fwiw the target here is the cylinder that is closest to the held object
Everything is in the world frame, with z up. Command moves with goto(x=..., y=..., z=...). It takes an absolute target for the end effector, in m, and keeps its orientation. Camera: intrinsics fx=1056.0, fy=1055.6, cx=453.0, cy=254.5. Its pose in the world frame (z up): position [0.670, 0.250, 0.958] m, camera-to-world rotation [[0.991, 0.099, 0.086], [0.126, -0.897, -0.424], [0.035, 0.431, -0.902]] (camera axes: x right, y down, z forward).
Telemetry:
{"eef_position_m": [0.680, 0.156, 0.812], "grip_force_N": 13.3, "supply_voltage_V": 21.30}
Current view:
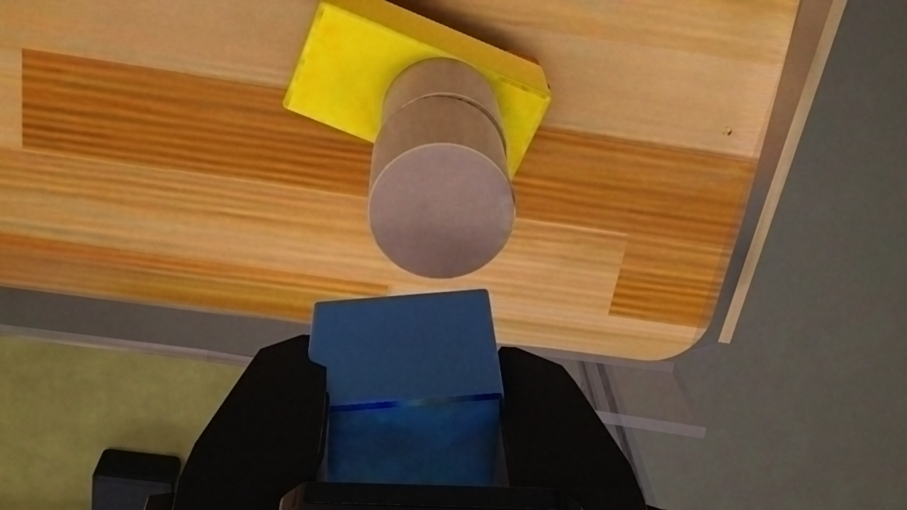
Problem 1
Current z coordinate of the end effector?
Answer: 0.812 m
